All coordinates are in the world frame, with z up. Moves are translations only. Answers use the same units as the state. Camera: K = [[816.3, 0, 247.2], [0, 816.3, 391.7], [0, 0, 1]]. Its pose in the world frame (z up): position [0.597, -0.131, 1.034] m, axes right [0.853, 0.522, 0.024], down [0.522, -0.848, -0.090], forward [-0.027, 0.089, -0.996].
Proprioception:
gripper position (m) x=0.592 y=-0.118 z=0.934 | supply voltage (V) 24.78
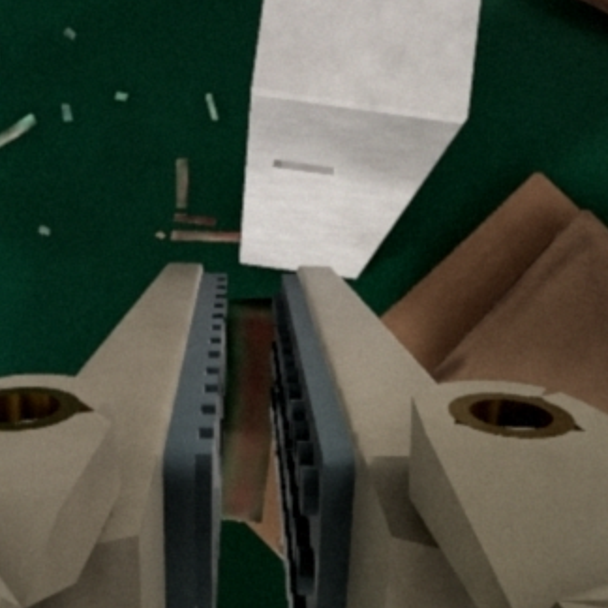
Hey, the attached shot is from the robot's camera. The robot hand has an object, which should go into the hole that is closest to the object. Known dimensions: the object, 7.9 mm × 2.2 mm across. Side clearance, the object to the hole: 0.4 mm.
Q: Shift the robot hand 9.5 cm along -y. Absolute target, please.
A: x=0.592 y=-0.213 z=0.934
